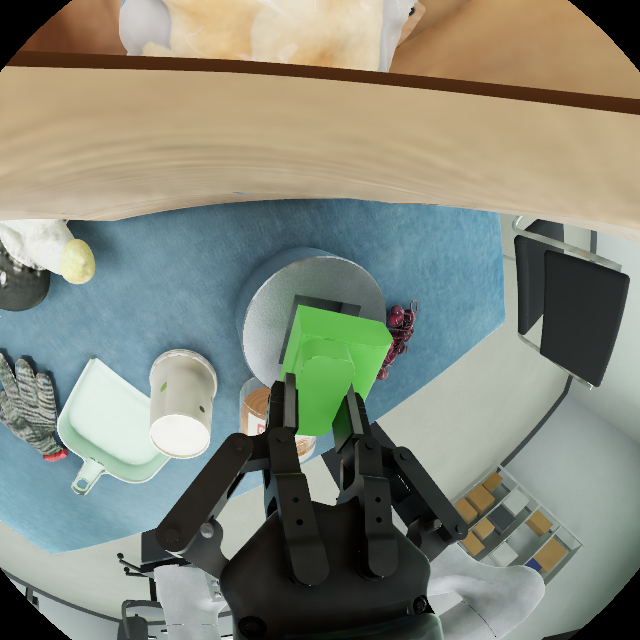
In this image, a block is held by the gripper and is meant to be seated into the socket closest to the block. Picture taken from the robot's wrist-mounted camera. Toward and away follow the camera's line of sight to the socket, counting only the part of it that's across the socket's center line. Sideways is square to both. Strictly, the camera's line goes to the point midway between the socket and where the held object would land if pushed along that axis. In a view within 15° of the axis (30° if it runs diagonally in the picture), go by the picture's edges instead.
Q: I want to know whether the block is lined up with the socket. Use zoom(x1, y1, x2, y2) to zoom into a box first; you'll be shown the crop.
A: zoom(180, 190, 400, 410)
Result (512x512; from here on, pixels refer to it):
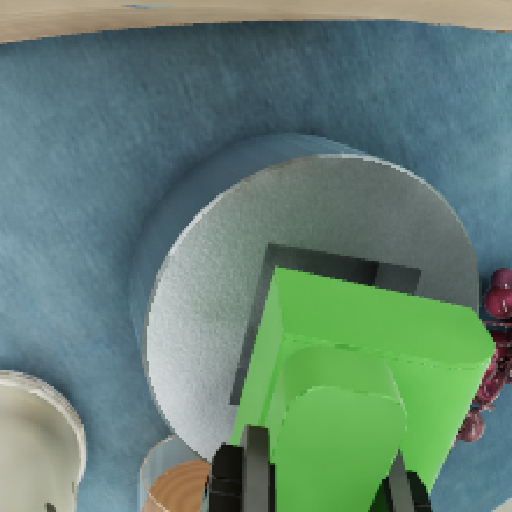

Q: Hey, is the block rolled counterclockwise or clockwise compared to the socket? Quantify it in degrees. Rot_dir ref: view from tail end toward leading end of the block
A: 1° counterclockwise

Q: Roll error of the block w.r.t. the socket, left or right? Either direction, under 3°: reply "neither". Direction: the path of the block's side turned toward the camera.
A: neither
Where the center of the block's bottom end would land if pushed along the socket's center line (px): [304, 324]

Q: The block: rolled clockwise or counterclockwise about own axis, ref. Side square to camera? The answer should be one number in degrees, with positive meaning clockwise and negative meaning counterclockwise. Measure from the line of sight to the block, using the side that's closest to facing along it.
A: 30
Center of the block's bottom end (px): [348, 375]
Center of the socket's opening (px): [326, 336]
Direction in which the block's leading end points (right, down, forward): [-0.12, -0.44, 0.89]
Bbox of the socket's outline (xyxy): [228, 242, 422, 413]

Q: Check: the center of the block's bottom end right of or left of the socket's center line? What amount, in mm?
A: 3 mm left

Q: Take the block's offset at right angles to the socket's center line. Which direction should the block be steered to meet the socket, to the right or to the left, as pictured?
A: It should be steered to the right.

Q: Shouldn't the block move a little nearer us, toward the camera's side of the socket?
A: No

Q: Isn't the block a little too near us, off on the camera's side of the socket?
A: Yes

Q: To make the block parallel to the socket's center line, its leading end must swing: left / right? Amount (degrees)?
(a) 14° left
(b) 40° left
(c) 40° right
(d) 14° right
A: a
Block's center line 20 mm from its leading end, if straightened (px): [375, 407]
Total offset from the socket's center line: 11 mm
